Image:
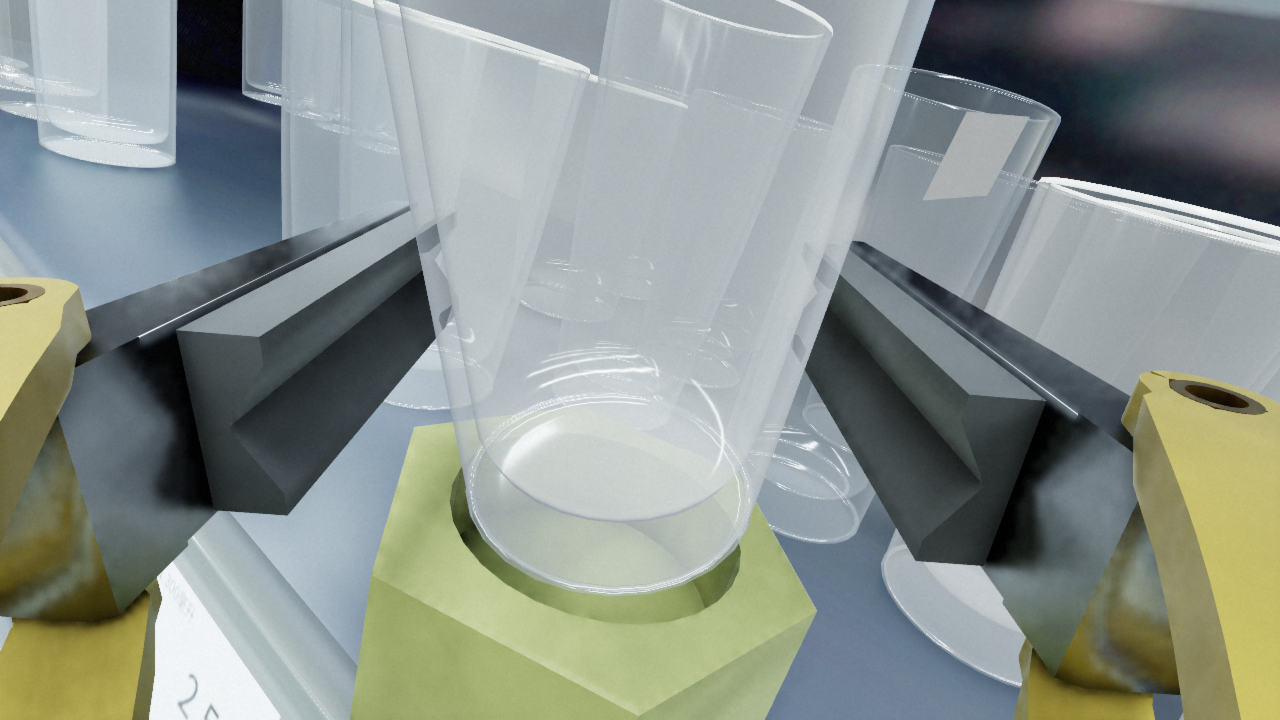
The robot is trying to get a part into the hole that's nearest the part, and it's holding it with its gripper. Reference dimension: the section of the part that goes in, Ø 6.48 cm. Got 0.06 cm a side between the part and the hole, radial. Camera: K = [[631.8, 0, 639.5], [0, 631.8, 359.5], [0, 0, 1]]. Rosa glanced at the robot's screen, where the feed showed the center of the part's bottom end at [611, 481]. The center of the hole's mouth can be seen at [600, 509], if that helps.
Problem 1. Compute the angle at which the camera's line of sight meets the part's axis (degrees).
46
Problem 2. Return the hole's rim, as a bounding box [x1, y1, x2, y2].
[449, 432, 739, 624]
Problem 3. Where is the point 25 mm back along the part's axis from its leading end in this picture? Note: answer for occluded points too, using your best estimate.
[619, 390]
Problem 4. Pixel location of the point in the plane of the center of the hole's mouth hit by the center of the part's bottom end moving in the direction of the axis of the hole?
[602, 511]
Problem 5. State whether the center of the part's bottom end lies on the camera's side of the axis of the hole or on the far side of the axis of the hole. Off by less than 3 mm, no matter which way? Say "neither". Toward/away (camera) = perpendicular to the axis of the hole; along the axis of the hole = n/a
neither
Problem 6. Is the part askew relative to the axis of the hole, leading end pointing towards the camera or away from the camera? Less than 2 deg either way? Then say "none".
Away
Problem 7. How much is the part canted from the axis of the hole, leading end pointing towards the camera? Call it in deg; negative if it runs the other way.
-12
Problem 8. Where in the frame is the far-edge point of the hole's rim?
[621, 442]
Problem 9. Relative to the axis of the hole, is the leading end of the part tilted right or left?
Right
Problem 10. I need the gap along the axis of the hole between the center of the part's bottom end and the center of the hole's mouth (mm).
8.1
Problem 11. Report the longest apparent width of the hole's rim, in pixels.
297
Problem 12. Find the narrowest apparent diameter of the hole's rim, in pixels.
177
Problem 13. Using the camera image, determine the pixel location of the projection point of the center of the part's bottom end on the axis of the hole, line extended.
[609, 480]
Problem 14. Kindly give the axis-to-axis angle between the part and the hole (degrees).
15
